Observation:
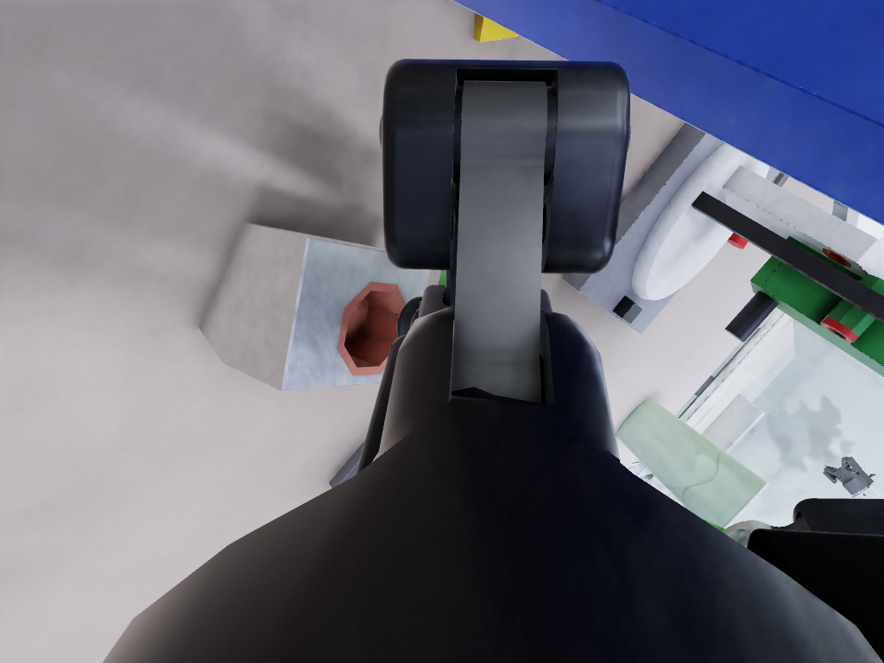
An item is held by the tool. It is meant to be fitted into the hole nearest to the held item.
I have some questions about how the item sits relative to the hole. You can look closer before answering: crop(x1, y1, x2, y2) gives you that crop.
crop(280, 210, 450, 380)
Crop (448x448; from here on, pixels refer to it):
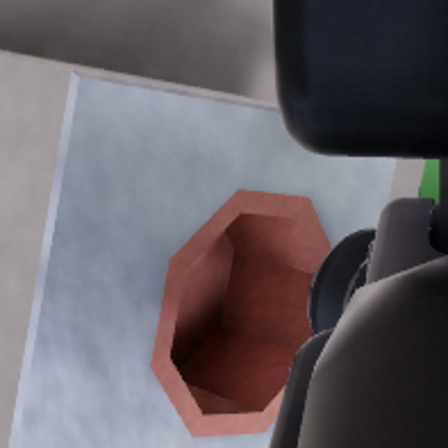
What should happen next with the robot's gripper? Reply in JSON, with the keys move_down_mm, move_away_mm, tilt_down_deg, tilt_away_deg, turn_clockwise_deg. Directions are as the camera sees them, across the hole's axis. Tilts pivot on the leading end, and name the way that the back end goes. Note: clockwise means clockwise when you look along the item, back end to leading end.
{"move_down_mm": 6.2, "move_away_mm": -3.4, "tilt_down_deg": 0, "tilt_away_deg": 4, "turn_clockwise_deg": 0}
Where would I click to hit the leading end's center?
(348, 293)
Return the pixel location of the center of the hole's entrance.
(251, 315)
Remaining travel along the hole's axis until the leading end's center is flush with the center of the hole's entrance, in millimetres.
11 mm
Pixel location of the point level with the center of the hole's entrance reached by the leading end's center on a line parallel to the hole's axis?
(284, 273)
